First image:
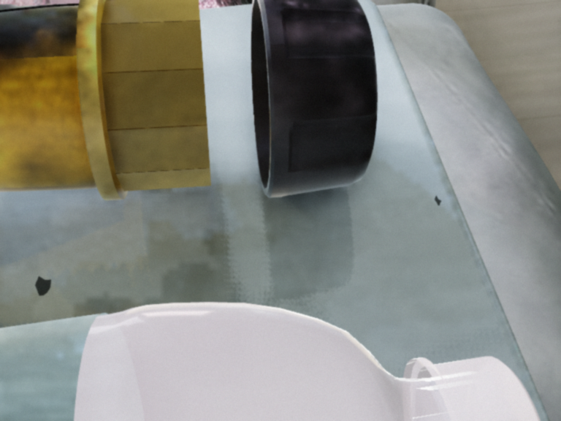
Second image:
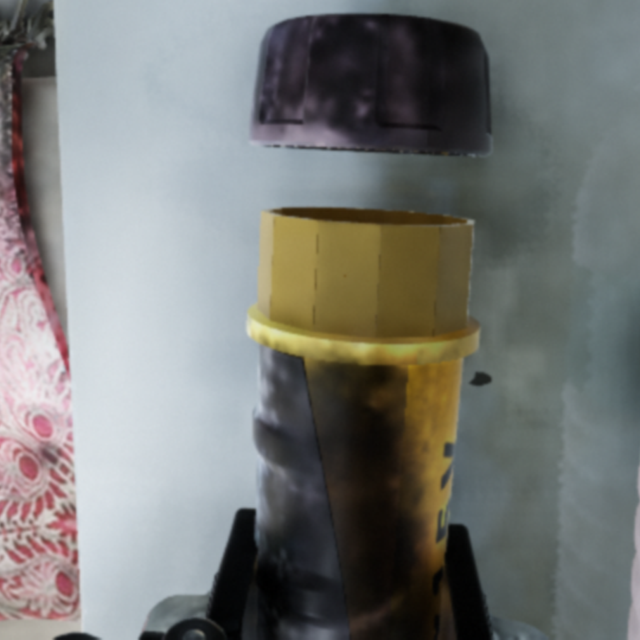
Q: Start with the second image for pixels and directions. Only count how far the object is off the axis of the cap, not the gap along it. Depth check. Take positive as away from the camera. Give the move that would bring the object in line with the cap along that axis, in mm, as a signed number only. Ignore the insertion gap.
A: +2.2
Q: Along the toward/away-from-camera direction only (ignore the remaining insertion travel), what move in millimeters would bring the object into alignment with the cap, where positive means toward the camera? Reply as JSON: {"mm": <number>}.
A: {"mm": -2.2}
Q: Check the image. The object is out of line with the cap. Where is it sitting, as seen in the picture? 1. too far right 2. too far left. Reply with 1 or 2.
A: 1
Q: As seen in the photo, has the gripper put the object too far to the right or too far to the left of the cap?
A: It has put it too far to the right.
